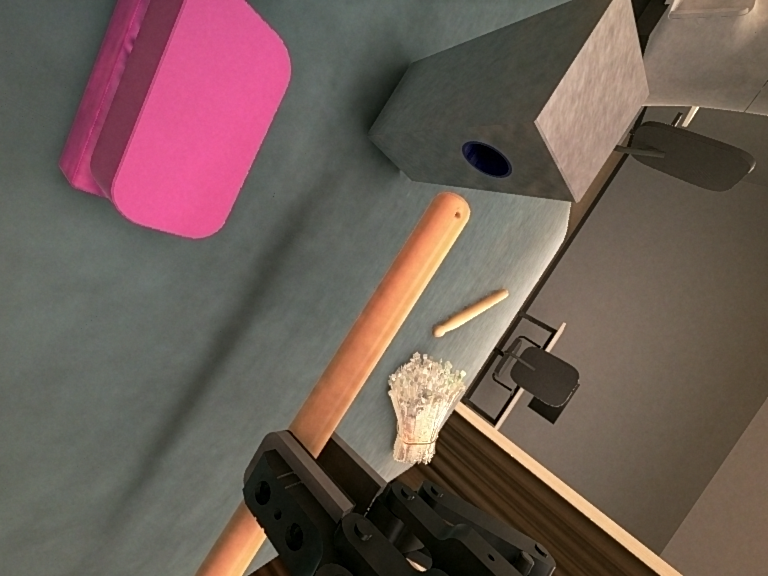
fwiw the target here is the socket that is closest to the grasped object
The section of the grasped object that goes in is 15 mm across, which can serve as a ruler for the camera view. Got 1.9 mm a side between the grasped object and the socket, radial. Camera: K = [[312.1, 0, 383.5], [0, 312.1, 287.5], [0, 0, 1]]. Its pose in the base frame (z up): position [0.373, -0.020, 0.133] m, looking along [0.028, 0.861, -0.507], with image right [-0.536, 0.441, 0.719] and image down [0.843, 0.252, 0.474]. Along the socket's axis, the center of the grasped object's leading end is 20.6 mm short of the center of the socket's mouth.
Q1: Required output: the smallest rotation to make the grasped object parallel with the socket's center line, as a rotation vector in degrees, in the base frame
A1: [0, 0, 0]
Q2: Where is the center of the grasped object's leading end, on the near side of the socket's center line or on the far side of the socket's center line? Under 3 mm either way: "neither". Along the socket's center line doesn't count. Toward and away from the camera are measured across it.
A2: near side
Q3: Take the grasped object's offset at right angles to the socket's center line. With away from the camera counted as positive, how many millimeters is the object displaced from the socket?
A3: -7.9 mm
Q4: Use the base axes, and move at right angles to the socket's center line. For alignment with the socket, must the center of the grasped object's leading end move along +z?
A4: no
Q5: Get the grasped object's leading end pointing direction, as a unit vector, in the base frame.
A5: [-1.00, 0.00, 0.00]
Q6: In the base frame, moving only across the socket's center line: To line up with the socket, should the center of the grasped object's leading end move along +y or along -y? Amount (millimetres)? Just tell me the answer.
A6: 7.7 mm +y
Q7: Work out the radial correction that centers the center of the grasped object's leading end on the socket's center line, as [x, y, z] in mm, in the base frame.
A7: [0.0, 7.7, -2.4]
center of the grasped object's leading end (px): [457, 197]
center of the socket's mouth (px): [486, 160]
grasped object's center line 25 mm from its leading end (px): [421, 255]
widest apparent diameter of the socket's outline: 49 px
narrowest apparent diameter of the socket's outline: 24 px
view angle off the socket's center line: 64°
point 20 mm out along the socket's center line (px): [458, 204]
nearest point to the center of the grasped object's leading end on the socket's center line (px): [457, 205]
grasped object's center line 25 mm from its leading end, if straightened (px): [421, 255]
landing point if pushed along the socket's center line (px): [488, 149]
